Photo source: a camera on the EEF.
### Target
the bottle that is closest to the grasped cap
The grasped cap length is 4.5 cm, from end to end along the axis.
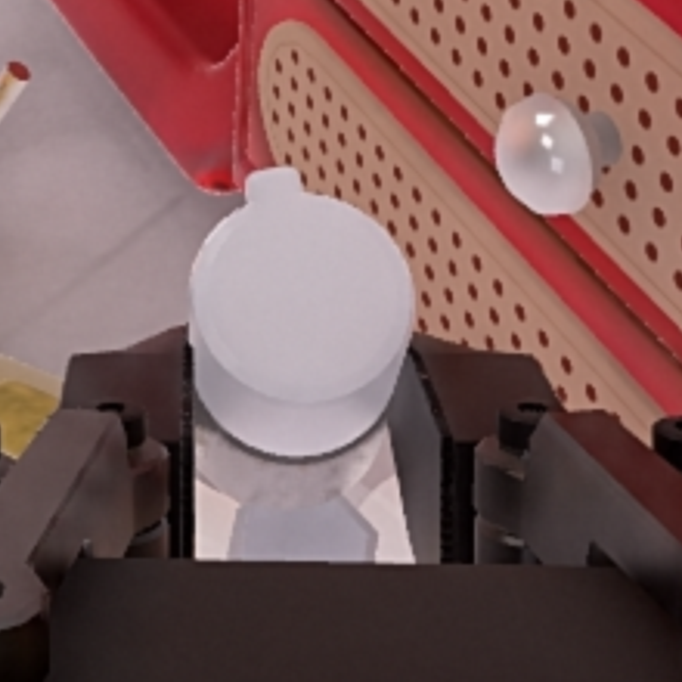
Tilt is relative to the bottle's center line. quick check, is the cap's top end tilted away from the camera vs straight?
no

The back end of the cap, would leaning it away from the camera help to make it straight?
Yes

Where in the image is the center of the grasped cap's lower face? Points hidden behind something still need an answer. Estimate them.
x=284, y=411

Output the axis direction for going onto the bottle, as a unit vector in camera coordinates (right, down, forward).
[-0.01, 0.84, 0.54]

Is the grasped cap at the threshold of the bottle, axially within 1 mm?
no

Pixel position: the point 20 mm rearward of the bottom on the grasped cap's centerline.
x=291, y=363

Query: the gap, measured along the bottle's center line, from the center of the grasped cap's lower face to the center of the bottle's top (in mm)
20

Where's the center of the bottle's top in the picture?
x=303, y=543

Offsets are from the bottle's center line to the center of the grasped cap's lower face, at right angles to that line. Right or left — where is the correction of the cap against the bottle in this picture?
Right

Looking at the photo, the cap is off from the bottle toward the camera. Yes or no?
No

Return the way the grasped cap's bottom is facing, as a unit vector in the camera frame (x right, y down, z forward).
[0.03, 0.49, 0.87]

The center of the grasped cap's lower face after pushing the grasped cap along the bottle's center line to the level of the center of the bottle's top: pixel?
x=276, y=520

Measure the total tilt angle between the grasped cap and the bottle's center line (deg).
28
